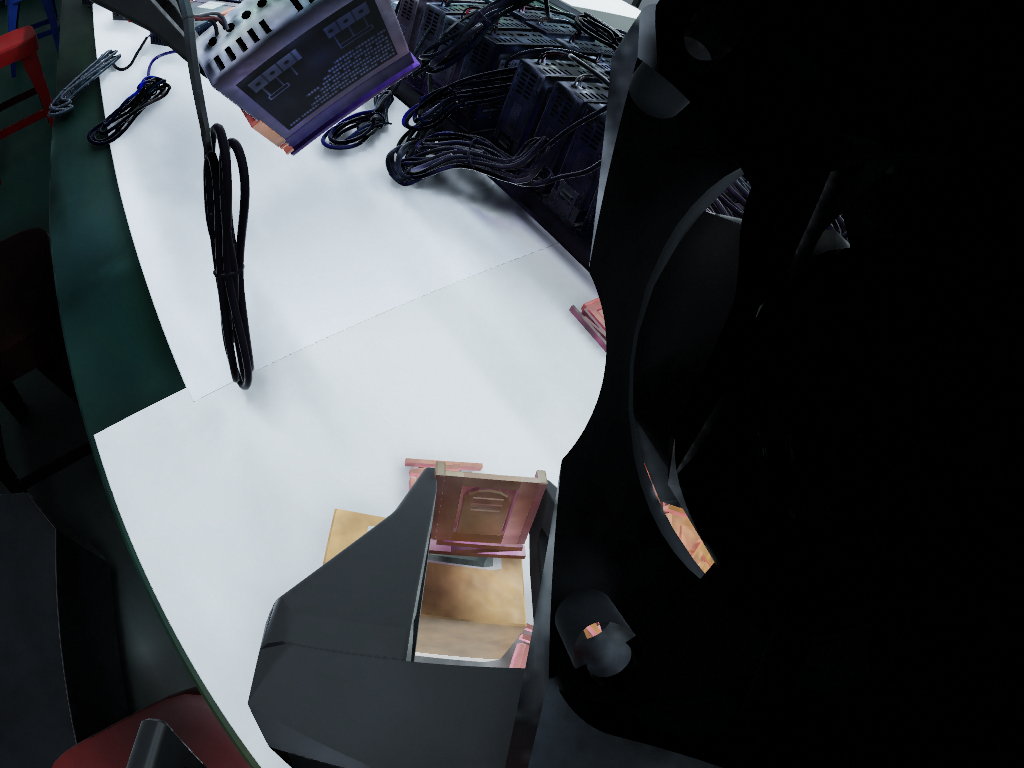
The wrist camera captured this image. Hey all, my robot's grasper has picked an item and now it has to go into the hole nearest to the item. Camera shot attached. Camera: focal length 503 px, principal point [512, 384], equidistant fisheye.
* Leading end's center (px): [471, 551]
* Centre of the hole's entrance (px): [434, 548]
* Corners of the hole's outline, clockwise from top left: [376, 526], [492, 544], [493, 568], [373, 551]
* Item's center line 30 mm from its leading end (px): [488, 488]
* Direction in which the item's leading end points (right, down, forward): [-0.20, 0.79, 0.59]
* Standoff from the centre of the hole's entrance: 2 mm
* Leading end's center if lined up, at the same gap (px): [435, 545]
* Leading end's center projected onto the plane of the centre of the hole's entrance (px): [470, 554]

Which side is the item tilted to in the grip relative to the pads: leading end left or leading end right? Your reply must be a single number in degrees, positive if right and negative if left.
0

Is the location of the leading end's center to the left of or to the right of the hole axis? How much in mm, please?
Right, 11 mm

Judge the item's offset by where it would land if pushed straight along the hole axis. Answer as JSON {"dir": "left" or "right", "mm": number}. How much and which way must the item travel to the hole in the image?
{"dir": "left", "mm": 11}

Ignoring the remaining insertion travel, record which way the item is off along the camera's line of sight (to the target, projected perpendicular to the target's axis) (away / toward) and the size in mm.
Away, 3 mm

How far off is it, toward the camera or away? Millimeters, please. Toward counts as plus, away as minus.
-3 mm

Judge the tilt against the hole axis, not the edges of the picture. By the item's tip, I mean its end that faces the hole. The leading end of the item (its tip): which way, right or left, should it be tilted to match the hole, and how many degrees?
Left, 5°
